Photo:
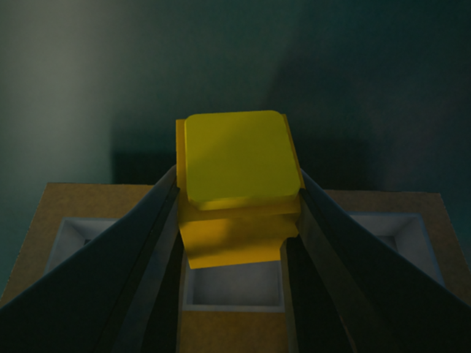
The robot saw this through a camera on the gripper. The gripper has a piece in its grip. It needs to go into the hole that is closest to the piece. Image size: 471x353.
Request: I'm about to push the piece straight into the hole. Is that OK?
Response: No. Roll the piece 7.3° clockwise, as seen from its tail end. Move the piece 3 mm right and 7 mm to the near side. Then slide it straight in.
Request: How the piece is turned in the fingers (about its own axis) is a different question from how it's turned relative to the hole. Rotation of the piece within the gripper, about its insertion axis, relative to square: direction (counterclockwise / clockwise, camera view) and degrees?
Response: counterclockwise, 7.2°
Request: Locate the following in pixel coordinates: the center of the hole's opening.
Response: (238, 255)
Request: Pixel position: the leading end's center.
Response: (232, 221)
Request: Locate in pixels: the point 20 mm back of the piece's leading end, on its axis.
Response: (235, 195)
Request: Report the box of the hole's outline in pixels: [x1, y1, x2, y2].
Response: [186, 211, 288, 306]
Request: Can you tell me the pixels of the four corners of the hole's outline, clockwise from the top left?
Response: (194, 211), (281, 213), (288, 306), (186, 304)
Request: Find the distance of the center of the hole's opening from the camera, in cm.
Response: 12.5 cm
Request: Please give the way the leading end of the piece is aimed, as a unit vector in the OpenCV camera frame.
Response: [-0.05, 0.53, 0.85]
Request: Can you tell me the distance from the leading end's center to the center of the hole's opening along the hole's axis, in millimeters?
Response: 15
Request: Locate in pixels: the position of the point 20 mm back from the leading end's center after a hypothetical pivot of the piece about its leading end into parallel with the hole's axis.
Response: (233, 194)
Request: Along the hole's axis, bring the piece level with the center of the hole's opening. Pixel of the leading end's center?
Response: (231, 236)
